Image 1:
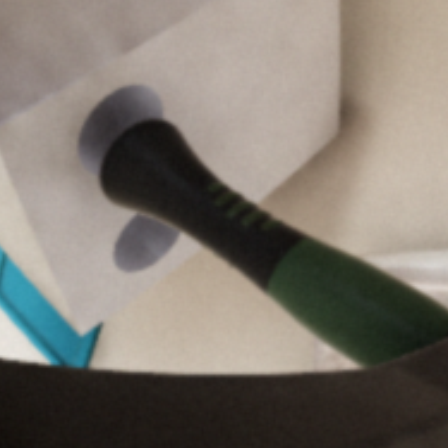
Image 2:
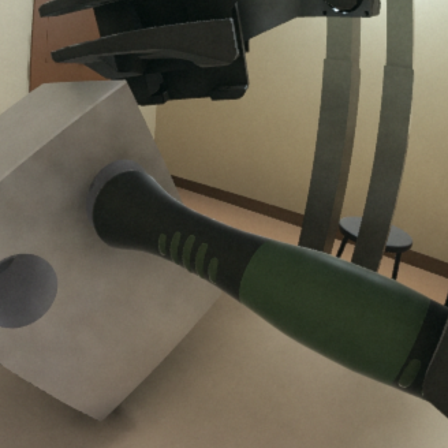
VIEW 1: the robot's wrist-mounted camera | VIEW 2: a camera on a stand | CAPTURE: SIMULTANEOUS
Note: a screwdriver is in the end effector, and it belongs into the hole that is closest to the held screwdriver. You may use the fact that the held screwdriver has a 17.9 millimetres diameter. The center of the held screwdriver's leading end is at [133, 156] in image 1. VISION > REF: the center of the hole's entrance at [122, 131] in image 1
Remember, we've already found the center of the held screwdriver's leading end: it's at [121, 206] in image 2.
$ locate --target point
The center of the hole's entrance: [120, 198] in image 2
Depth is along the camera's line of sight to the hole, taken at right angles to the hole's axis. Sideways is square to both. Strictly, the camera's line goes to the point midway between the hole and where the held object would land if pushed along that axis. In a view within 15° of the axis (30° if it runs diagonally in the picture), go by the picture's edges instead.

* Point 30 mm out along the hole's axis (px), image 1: [241, 216]
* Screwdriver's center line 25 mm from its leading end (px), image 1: [233, 228]
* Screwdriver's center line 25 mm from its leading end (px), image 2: [204, 246]
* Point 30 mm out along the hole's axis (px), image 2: [216, 242]
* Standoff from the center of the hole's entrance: 0.4 cm
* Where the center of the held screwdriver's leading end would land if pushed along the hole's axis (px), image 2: [110, 201]
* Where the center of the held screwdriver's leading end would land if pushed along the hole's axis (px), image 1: [118, 145]

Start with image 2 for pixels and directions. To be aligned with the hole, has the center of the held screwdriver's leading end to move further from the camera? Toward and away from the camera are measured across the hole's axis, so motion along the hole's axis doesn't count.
Yes
